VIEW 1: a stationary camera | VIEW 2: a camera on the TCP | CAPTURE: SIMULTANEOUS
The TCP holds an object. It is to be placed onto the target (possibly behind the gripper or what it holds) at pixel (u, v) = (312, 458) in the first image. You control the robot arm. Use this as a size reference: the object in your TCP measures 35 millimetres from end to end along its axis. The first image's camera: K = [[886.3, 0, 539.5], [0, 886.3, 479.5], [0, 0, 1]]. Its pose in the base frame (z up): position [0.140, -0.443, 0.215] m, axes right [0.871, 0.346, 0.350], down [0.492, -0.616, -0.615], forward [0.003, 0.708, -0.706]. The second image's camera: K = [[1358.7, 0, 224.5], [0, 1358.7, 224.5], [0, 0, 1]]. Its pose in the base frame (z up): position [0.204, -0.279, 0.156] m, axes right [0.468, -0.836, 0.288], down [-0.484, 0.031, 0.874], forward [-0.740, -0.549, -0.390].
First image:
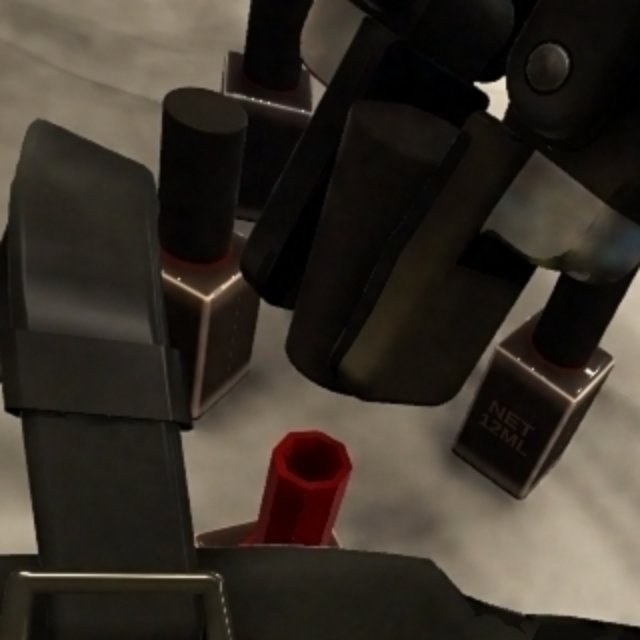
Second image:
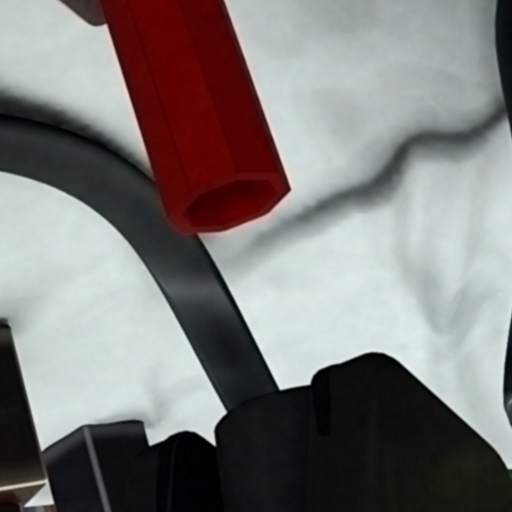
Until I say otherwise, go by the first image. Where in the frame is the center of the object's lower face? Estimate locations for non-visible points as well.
(344, 361)
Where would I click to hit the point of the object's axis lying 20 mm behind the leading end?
(384, 238)
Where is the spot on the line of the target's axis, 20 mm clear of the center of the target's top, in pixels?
(336, 372)
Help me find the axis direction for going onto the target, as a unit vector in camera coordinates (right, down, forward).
[-0.35, 0.62, 0.71]
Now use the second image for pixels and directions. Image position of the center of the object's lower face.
(305, 417)
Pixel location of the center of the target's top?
(229, 204)
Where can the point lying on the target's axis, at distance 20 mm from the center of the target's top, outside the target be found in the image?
(292, 392)
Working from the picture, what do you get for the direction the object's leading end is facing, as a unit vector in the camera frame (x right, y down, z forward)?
[-0.13, -0.87, 0.47]
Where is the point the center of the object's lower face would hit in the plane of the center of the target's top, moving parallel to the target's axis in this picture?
(232, 200)
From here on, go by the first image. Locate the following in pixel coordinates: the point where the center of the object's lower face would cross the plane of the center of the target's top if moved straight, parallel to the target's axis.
(316, 461)
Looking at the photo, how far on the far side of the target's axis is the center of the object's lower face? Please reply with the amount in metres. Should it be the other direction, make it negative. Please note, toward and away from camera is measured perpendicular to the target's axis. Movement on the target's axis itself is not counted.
-0.0002
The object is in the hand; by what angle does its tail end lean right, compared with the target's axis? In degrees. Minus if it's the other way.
2.4
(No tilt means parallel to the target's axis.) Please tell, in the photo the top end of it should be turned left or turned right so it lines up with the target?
left
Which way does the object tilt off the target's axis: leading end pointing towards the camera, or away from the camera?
Towards
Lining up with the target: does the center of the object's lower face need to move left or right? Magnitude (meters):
0.0007 m left
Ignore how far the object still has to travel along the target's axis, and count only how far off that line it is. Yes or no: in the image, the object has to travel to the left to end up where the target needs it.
Yes
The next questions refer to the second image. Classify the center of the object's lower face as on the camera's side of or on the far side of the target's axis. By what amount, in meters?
0.0006 m to the camera's side
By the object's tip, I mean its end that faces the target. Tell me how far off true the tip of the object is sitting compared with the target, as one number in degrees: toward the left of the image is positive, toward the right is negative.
-8.5°
